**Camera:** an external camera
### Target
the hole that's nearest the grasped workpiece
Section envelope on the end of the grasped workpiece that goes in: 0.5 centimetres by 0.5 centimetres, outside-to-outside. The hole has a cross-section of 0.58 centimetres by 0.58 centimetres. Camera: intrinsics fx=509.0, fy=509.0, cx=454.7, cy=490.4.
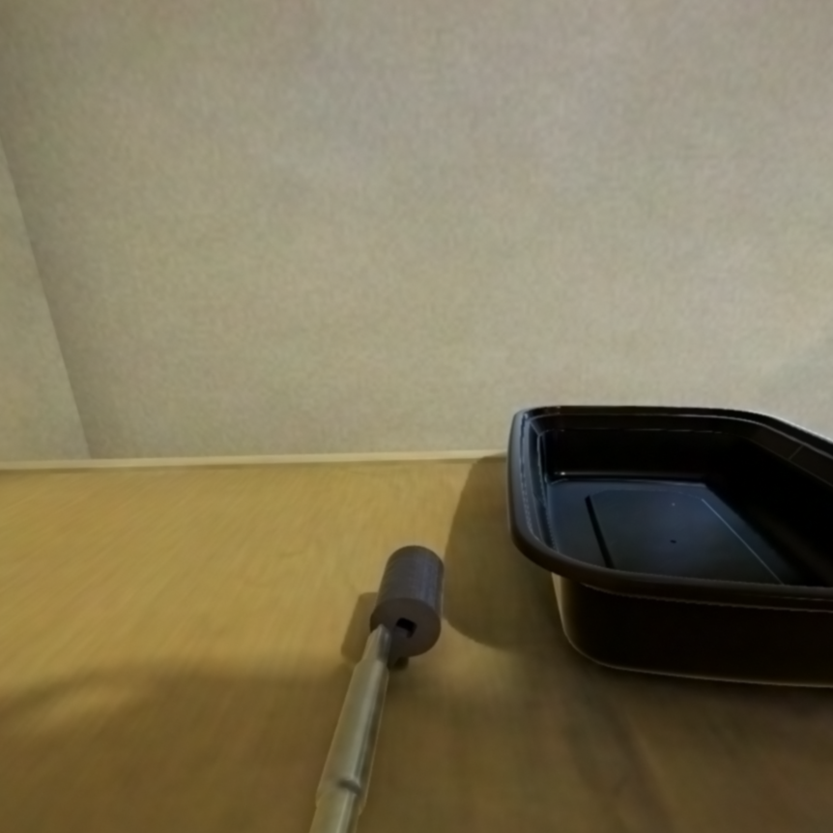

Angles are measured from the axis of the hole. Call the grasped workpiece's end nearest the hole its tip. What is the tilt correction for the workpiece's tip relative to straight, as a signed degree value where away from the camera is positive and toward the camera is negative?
-9°

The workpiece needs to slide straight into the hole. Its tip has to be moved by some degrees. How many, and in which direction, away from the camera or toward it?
9 degrees, toward the camera.

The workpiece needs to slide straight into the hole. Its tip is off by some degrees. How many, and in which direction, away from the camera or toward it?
9 degrees, away from the camera.

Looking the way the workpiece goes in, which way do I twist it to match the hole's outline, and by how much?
Counterclockwise, 14°

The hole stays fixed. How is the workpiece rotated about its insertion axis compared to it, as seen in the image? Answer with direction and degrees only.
clockwise 14 degrees

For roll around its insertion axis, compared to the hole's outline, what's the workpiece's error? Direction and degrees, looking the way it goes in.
Clockwise 14°

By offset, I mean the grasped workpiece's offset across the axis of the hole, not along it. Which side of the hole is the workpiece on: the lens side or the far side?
the lens side

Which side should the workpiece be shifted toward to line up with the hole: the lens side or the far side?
the far side

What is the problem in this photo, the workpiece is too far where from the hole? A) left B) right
A
